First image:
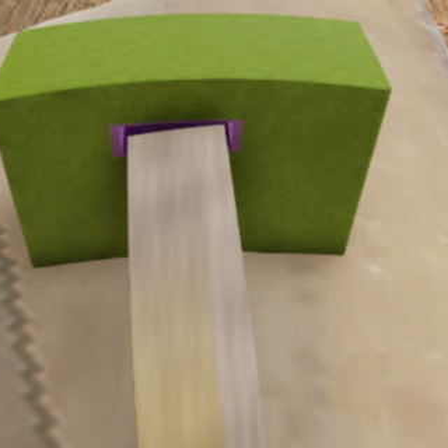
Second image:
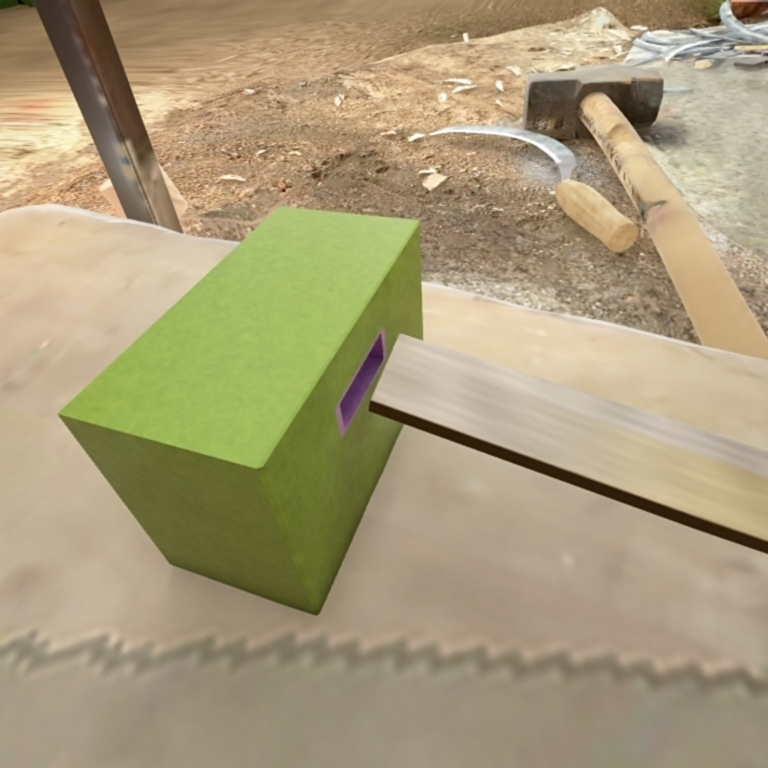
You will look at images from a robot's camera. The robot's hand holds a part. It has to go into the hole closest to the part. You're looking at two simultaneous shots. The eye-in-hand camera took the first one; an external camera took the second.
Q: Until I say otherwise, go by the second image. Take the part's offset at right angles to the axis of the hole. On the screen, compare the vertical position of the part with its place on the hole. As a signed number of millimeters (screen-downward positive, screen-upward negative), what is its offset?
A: -2.9 mm

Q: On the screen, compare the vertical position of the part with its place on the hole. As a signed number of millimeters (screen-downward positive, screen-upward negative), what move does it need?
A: +2.9 mm

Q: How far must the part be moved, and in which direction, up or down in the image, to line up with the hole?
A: 2.9 mm down

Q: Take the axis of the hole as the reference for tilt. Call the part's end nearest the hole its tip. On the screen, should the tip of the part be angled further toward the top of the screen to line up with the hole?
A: No

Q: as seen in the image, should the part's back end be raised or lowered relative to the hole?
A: it should be raised.

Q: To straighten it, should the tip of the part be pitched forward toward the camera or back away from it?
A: The tip should be pitched back away from the camera.

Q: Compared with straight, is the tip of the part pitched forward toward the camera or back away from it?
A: The tip is pitched forward toward the camera.

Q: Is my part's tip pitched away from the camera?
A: No.

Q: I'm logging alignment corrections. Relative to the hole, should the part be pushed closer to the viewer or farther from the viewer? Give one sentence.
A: It should be pushed farther from the viewer.

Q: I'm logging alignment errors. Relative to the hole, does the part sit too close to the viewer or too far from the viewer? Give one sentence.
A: It sits too close to the viewer.
